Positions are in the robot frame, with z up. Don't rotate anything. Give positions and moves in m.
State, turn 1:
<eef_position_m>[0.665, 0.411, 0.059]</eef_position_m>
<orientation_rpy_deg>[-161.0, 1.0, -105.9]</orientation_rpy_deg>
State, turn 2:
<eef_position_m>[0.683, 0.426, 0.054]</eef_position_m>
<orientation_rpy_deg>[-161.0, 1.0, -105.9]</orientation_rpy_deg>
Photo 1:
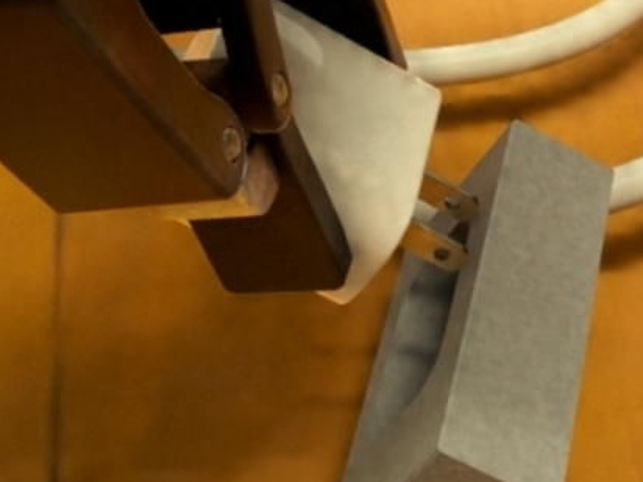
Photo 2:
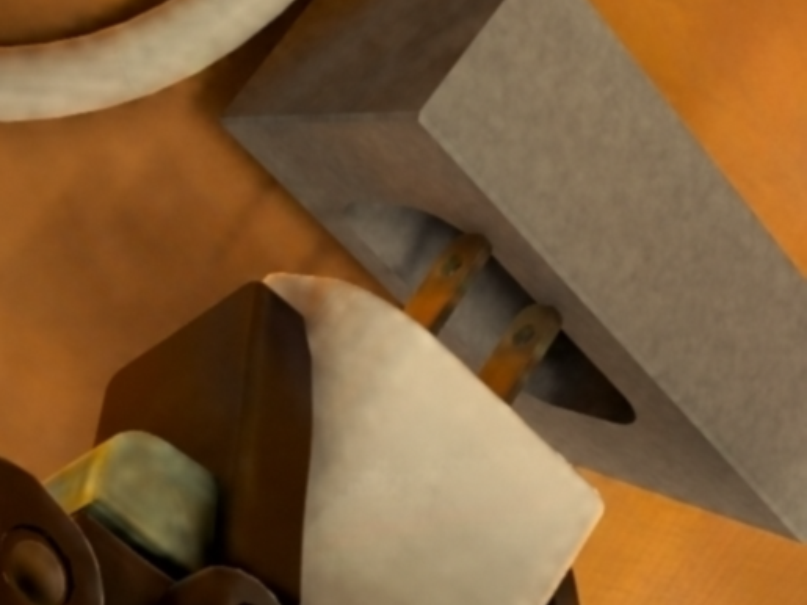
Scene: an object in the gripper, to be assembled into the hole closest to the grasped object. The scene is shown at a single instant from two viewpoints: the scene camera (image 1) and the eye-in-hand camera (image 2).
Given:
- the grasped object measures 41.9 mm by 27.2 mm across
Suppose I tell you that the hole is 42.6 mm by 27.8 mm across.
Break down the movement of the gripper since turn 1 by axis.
[0.018, 0.015, -0.005]
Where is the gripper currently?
[0.683, 0.426, 0.054]
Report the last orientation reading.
[-161.0, 1.0, -105.9]
